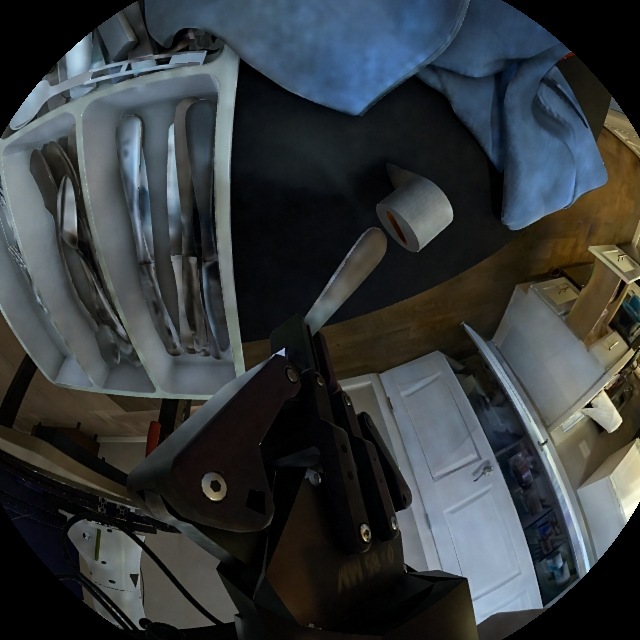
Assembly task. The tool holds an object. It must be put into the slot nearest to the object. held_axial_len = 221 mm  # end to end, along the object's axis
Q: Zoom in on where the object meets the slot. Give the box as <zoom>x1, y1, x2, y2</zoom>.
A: <zoom>270, 170, 420, 320</zoom>
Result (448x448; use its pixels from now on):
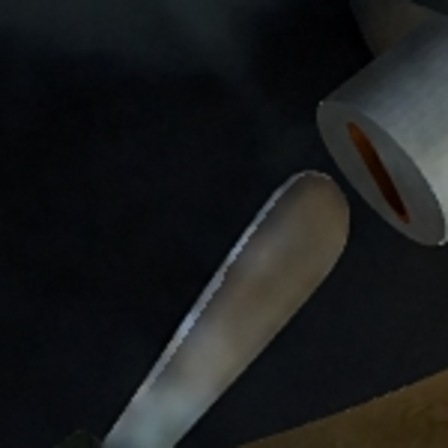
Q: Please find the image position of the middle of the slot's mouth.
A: x=379, y=174
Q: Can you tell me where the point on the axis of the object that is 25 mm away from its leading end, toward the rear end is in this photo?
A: x=266, y=279
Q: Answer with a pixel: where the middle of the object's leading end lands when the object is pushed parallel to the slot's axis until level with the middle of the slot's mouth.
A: x=369, y=162
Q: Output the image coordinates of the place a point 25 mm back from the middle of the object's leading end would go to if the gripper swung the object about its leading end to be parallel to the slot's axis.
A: x=244, y=269
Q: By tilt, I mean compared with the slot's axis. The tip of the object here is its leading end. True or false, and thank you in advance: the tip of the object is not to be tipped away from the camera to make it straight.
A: True
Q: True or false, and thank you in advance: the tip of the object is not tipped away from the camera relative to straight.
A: False
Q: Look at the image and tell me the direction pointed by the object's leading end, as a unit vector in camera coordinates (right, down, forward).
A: [0.61, -0.78, 0.12]
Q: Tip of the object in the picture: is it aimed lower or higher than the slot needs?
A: higher
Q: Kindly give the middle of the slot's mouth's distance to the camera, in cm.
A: 15.5 cm
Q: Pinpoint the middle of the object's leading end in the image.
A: x=338, y=189
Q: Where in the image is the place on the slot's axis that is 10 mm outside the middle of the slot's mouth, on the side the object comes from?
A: x=344, y=204
